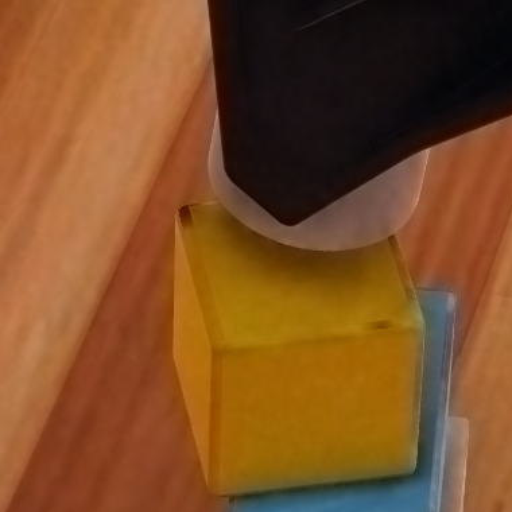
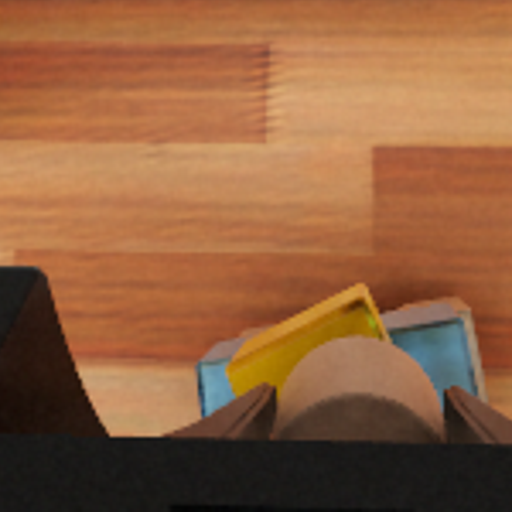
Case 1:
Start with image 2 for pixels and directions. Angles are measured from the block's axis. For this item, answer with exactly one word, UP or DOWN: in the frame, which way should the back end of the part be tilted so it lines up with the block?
UP
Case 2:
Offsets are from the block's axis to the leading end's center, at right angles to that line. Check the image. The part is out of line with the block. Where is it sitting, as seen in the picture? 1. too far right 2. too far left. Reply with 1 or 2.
1
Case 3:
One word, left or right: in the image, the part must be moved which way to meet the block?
left
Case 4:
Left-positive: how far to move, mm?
5.9 mm
